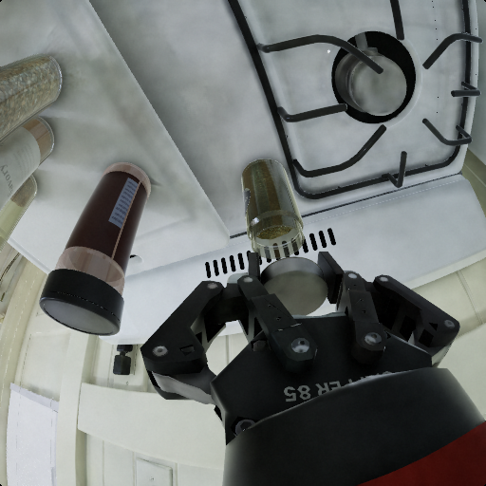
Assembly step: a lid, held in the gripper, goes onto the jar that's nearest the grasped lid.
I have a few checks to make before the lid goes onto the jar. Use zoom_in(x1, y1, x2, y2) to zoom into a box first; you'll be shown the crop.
zoom_in(210, 200, 350, 340)
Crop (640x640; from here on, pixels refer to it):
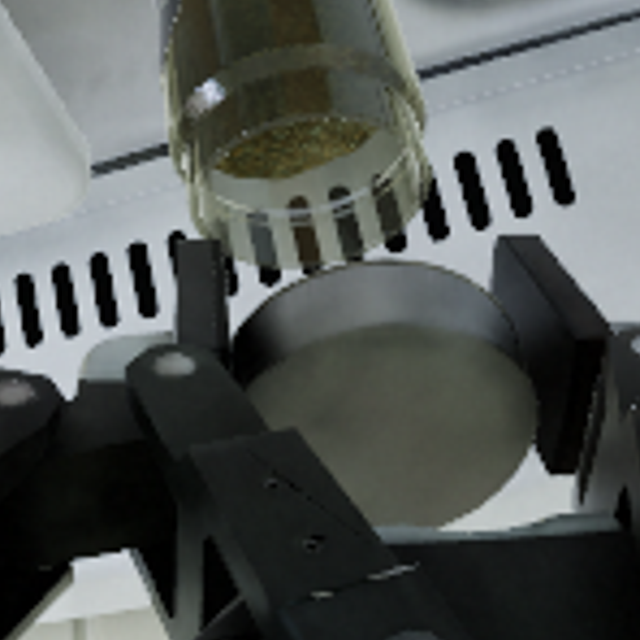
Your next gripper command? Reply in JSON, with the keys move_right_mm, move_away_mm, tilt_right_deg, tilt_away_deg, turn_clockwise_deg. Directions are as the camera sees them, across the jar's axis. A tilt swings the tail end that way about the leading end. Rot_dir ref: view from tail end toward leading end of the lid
{"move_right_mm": -3.9, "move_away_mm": -3.9, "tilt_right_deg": 1, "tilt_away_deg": 18, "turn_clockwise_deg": 0}
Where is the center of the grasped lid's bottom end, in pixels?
(370, 380)
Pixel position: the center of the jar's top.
(310, 198)
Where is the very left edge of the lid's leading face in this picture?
(220, 407)
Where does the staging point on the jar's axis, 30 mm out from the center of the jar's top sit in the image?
(339, 357)
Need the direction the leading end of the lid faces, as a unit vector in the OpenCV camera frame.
[0.03, -0.55, 0.84]
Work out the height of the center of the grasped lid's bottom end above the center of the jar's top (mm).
32.7 mm
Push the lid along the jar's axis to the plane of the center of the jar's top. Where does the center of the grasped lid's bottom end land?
(336, 207)
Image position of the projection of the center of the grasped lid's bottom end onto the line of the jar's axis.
(342, 372)
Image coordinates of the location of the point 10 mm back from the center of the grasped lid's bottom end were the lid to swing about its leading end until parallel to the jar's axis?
(381, 440)
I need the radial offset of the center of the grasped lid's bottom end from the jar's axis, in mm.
5.5 mm
